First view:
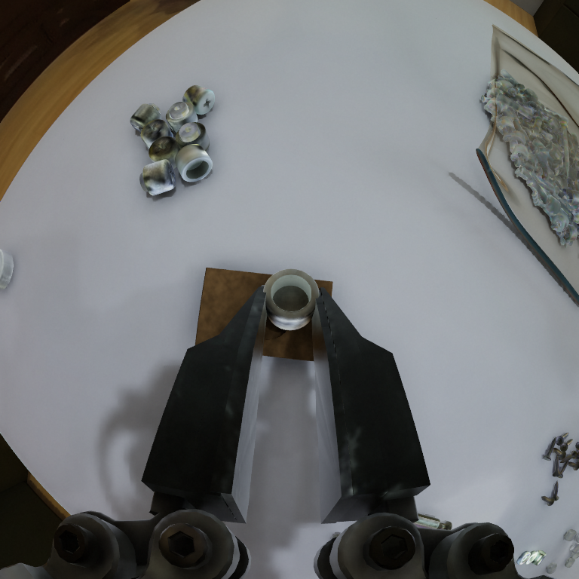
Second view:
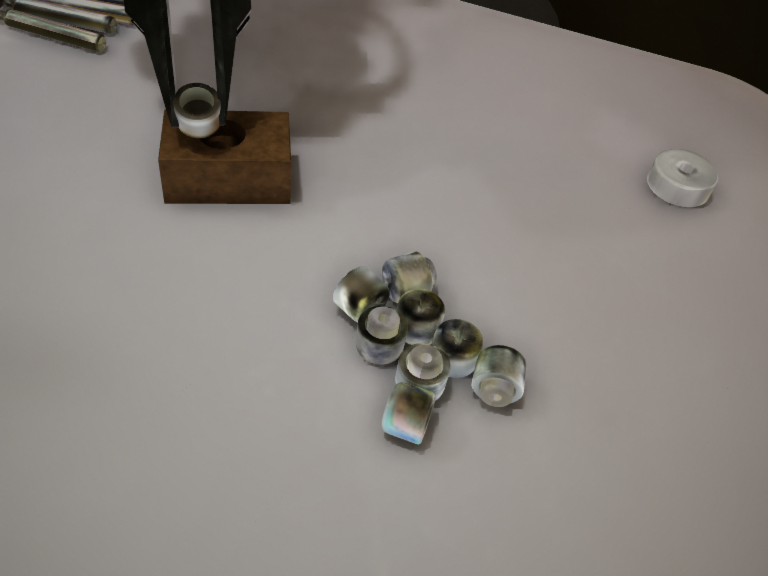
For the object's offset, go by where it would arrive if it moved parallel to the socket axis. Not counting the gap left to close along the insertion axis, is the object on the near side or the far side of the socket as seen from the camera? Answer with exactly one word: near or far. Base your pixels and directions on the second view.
near

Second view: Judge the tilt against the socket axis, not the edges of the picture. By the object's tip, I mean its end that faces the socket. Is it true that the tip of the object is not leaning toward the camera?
Yes

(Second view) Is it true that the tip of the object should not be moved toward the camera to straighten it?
No

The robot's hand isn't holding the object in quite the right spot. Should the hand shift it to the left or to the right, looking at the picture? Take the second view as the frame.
It should shift it to the right.
